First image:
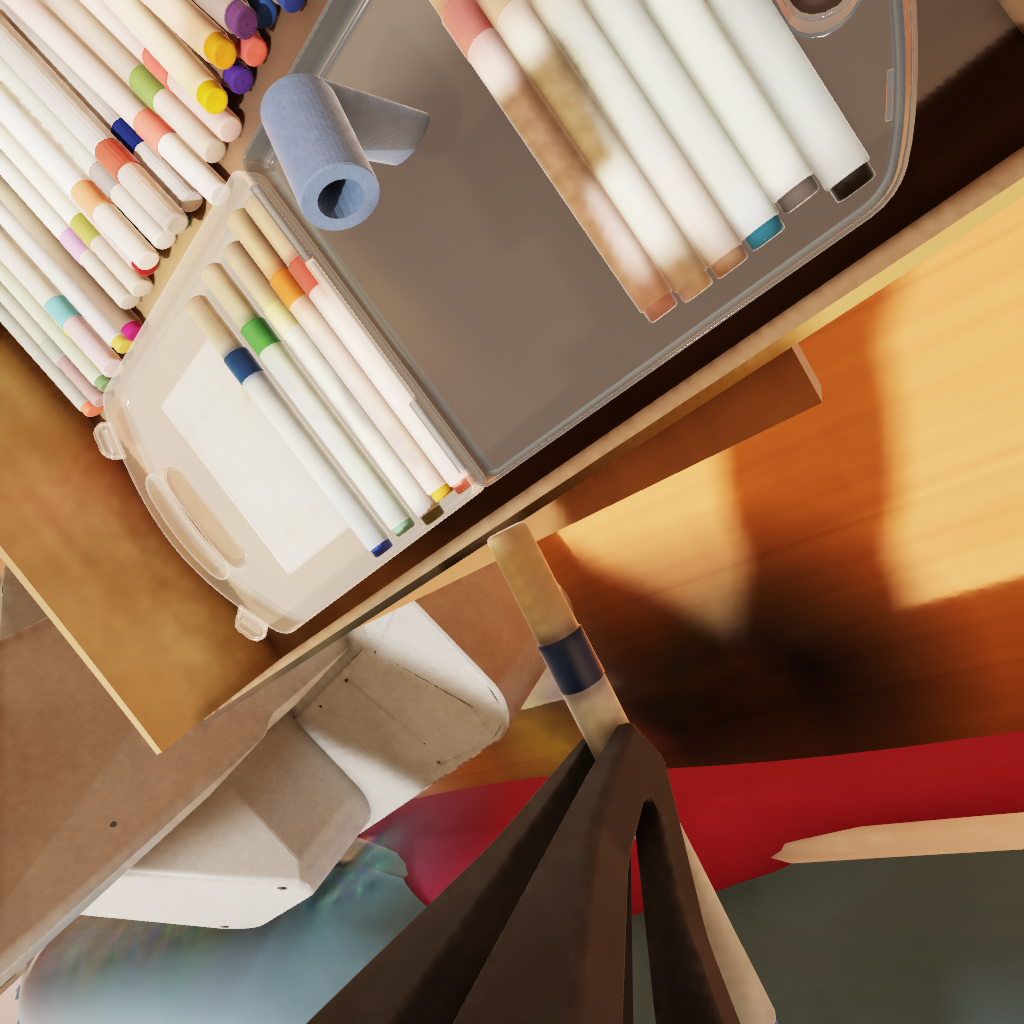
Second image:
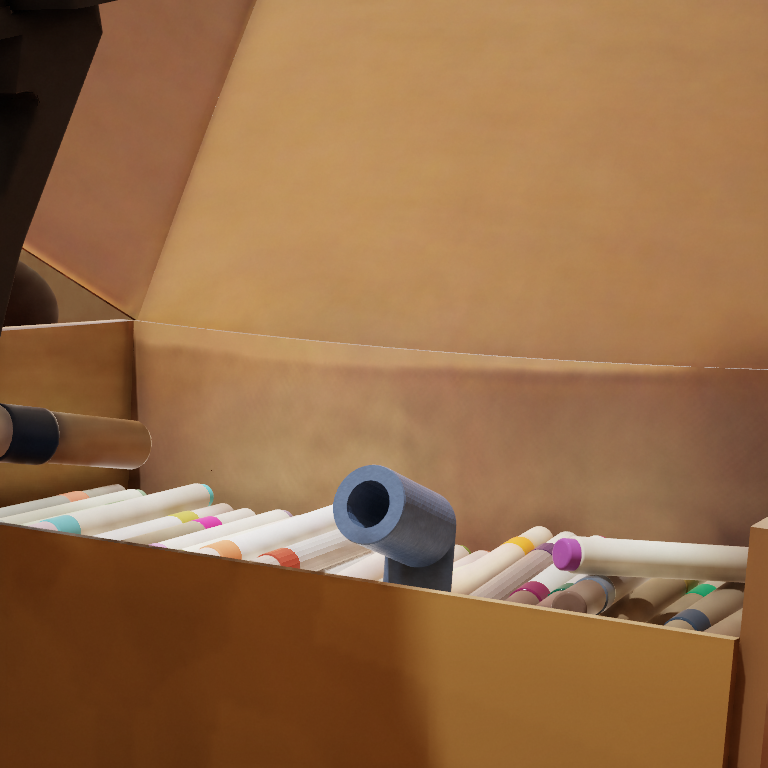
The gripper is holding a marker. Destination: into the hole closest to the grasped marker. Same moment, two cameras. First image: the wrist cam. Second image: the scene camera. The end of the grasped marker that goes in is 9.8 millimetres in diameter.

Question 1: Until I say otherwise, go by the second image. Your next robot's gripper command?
Tilt the marker's tail end 13 deg up in the image and 4 deg toward the camera, pivoting on its leading end. Shift the marker 8.9 mm up in the image and 2.1 mm toward the camera. Then push it straight in.
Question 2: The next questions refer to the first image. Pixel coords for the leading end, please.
[505, 529]
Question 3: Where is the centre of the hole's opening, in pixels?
[341, 199]
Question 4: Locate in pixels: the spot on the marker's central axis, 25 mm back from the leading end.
[556, 630]
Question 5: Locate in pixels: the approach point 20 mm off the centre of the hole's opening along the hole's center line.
[372, 266]
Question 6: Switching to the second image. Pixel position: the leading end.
[135, 445]
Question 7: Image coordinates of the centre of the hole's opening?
[368, 504]
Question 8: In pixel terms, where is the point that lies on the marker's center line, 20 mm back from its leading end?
[63, 438]
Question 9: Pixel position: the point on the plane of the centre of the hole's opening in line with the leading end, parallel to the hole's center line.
[345, 535]
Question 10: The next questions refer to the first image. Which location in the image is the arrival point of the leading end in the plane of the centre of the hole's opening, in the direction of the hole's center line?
[360, 222]
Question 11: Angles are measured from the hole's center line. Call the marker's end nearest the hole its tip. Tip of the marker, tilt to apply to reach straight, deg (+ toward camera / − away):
-13°
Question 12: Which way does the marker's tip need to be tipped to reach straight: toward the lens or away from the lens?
Away from the lens, by 13°.
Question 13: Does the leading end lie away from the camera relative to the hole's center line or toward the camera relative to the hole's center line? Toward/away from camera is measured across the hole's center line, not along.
away
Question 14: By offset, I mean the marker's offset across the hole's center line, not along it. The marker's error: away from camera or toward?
Away from the camera.
